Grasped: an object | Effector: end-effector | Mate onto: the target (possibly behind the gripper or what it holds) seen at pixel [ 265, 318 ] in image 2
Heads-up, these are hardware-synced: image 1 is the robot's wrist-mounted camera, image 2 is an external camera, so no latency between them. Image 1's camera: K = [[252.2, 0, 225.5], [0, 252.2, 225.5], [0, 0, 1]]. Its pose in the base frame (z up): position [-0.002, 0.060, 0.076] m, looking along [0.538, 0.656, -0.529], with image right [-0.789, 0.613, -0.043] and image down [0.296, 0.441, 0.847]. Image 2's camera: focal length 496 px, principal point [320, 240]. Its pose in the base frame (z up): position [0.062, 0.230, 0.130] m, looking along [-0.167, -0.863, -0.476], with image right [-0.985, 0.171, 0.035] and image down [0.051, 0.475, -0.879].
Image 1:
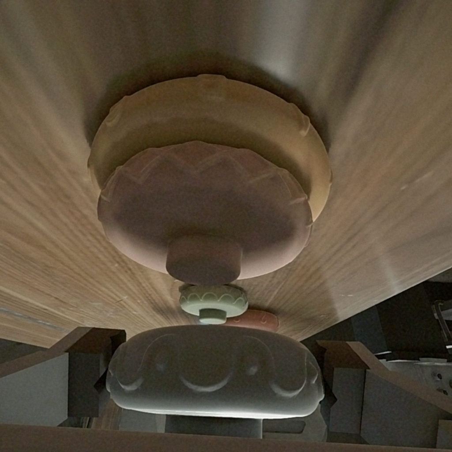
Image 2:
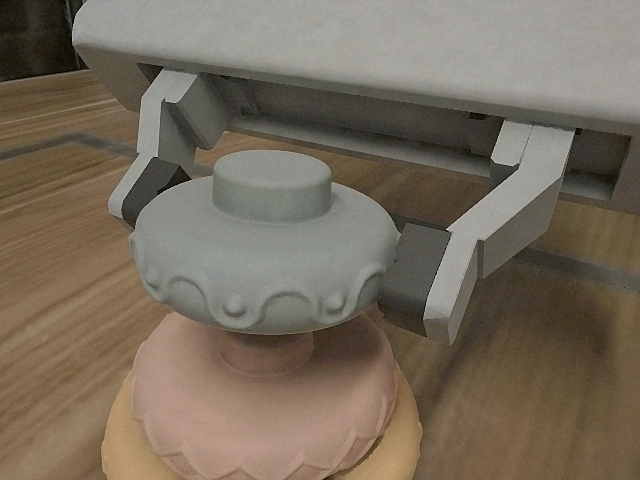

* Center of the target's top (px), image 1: [202, 274]
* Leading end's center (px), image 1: [217, 346]
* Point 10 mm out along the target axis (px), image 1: [200, 304]
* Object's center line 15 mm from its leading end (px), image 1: [214, 402]
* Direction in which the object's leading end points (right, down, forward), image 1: [0.04, -0.80, 0.60]
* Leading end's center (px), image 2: [269, 271]
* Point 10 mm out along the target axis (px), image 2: [265, 288]
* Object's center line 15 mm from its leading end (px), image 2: [271, 213]
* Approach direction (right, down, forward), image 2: [-0.03, 0.88, 0.48]
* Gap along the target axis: 21.2 mm
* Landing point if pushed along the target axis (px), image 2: [270, 340]
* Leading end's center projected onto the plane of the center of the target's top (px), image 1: [221, 282]
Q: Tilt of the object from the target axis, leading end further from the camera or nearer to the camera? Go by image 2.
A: Nearer
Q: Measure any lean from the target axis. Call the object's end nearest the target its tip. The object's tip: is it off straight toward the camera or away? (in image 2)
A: Toward, by 3.6°.
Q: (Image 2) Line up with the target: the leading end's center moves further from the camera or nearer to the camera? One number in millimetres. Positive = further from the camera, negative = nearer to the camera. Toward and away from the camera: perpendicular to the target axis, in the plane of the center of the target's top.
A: 9.5
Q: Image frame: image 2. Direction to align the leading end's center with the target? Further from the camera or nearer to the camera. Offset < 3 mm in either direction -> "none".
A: Further
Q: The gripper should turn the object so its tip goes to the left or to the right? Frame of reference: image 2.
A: So the tip goes to the right.
